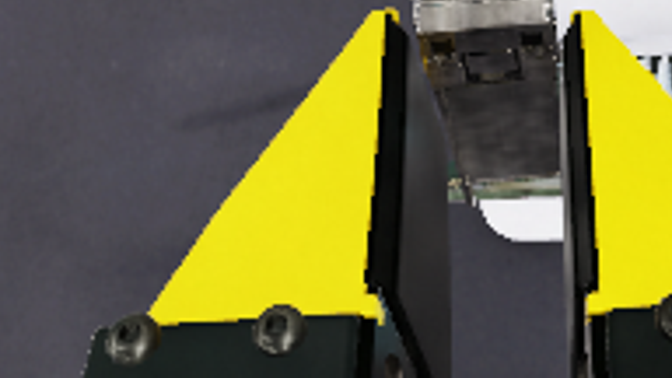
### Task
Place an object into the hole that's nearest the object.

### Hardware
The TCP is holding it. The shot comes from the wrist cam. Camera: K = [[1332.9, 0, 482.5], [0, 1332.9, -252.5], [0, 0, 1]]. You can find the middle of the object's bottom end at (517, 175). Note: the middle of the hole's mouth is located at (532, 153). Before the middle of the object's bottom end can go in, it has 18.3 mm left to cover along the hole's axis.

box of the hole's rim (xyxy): [482, 116, 582, 189]
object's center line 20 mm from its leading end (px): (506, 116)
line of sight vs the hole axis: 10.4°
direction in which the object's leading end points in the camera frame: [0.09, 0.60, 0.79]
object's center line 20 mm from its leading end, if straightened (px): (495, 202)
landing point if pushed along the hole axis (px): (533, 154)
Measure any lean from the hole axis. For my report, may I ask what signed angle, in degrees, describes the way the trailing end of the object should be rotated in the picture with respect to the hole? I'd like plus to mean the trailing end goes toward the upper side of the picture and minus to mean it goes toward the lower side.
-28.1°
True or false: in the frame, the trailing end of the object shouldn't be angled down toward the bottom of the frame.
False
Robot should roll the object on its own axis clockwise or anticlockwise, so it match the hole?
clockwise
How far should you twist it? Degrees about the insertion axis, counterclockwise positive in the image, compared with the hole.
-3.5
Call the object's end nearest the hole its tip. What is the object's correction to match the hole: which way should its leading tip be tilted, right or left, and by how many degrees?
Right, 2.7 degrees
